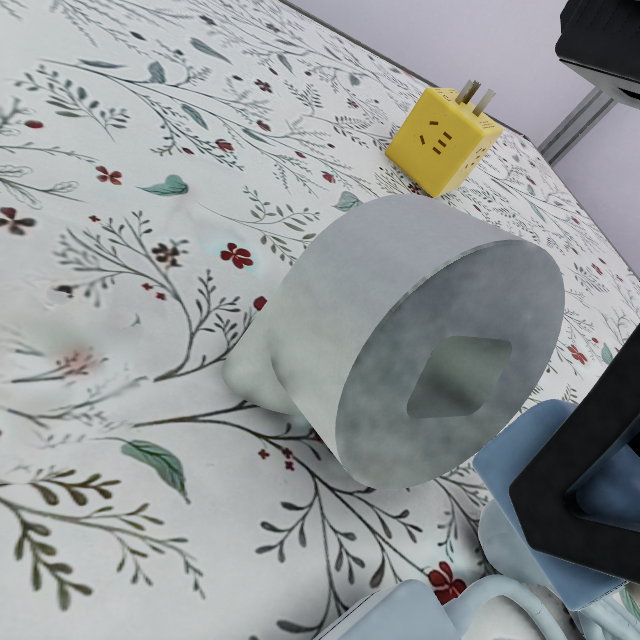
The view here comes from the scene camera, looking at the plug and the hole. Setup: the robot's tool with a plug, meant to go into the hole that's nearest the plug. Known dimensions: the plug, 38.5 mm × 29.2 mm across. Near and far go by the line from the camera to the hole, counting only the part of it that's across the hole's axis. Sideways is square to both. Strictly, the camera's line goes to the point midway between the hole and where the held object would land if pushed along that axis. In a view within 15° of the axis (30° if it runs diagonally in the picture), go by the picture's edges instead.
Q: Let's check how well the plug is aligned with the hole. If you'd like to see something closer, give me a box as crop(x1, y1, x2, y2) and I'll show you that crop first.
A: crop(280, 240, 640, 600)
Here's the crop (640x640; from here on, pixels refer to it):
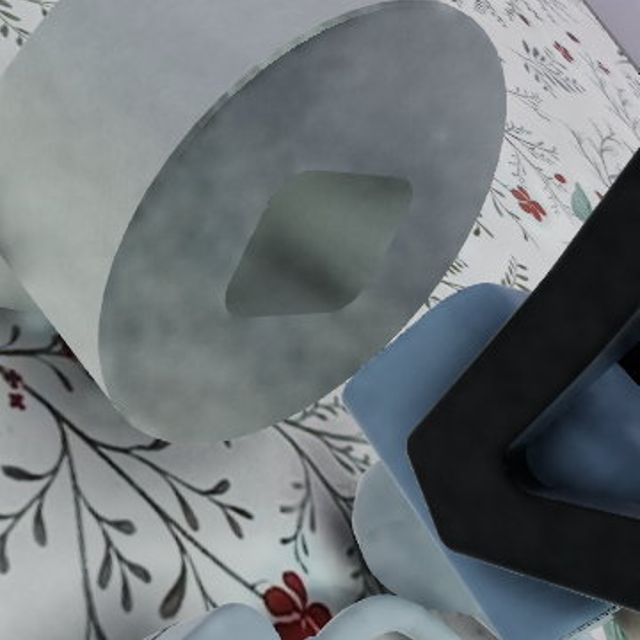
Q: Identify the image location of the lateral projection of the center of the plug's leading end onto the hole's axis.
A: (446, 345)
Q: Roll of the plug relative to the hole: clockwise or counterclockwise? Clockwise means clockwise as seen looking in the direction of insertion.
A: Clockwise
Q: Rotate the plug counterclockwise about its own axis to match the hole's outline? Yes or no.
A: Yes
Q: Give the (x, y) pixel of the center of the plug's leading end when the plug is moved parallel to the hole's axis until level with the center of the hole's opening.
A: (324, 245)
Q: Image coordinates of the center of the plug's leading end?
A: (448, 344)
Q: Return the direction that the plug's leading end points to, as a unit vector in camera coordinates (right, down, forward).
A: [-0.38, -0.68, 0.63]
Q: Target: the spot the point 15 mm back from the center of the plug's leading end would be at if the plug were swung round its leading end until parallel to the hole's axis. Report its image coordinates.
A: (532, 411)
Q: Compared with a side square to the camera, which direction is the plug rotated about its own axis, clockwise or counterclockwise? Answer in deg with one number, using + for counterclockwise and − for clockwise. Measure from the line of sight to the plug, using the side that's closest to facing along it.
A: 18
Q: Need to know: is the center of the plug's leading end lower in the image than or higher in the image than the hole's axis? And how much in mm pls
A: 0.3 mm higher
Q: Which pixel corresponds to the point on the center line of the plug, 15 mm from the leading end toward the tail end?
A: (516, 429)
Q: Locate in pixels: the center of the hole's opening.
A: (322, 246)
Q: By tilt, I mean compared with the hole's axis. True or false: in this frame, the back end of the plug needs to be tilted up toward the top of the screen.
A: True
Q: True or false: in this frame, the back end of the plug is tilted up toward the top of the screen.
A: False
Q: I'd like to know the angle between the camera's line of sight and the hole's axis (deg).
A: 59
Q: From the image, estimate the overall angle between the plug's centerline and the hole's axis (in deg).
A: 14
